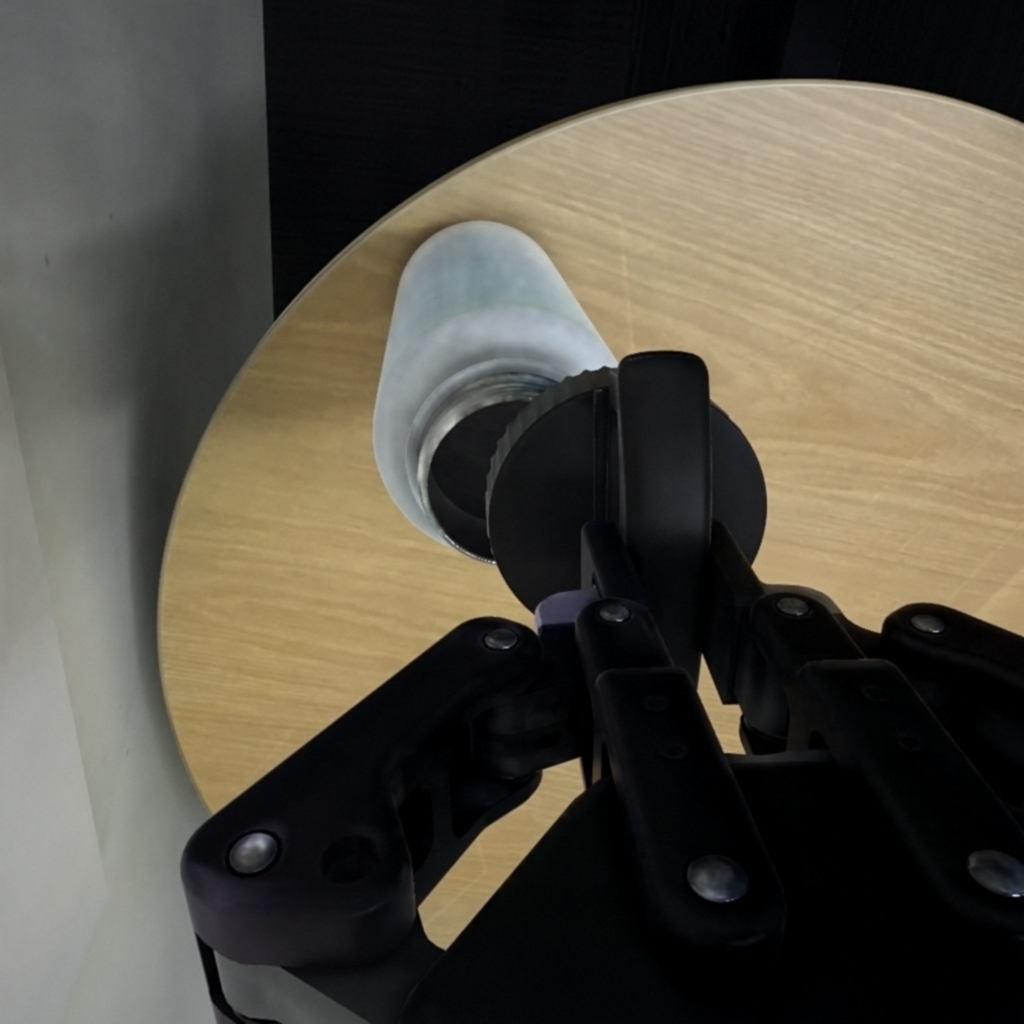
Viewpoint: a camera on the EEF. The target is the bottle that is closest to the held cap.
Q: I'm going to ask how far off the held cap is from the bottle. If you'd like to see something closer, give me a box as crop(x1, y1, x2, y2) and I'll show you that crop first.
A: crop(360, 160, 900, 700)
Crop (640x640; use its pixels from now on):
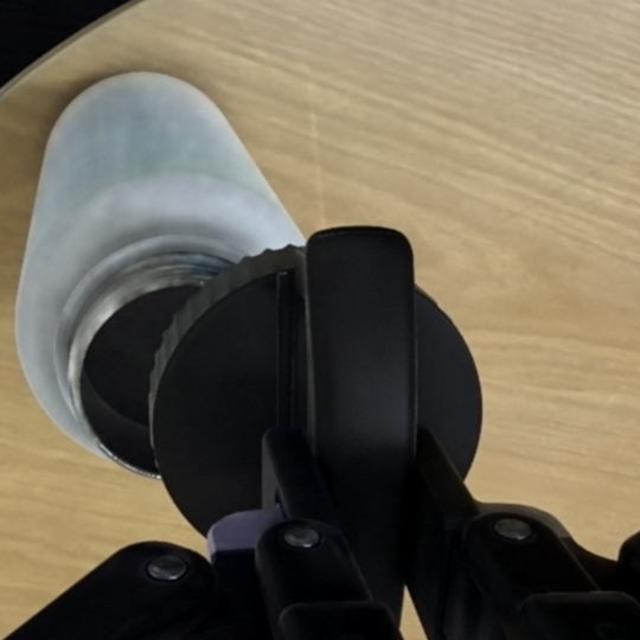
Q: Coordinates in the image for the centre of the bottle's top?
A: [184, 386]
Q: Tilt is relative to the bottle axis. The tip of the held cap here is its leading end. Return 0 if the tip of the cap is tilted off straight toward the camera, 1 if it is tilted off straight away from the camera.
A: 1
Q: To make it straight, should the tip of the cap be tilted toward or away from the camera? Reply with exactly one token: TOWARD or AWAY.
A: TOWARD
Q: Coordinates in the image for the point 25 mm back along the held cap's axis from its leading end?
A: [321, 436]
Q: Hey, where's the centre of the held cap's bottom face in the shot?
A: [302, 395]
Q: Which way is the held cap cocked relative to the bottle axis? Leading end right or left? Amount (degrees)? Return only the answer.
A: 1° right
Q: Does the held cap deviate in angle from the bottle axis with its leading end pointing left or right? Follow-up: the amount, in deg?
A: 1° right
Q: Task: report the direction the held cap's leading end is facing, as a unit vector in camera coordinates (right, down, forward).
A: [-0.03, -0.35, 0.94]
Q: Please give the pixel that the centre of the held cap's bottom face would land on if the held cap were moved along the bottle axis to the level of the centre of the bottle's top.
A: [280, 345]
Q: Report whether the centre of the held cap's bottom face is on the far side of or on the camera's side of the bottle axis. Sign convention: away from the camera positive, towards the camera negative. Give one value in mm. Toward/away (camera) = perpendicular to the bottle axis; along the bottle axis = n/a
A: -3
